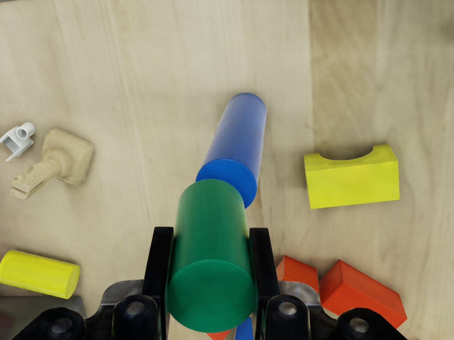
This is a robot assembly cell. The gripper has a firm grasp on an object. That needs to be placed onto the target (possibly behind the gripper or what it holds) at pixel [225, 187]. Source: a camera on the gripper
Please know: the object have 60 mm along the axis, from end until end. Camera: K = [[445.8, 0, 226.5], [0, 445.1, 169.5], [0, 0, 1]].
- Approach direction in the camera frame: [0.12, -0.42, 0.90]
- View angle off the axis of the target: 28°
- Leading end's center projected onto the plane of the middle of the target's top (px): [216, 190]
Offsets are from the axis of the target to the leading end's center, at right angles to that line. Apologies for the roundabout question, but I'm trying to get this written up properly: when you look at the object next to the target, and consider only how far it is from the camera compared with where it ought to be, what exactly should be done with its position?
Move it closer to the camera
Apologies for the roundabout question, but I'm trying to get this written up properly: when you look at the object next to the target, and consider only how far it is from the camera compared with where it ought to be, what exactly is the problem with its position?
It's too far from the camera
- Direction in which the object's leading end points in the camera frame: [-0.04, -0.40, 0.92]
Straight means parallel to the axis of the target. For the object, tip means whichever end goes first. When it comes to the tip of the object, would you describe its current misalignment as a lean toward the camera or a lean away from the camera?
Away
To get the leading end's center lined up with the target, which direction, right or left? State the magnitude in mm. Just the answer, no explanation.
3.7 mm right
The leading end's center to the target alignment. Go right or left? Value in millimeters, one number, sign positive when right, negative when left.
3.7
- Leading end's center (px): [210, 208]
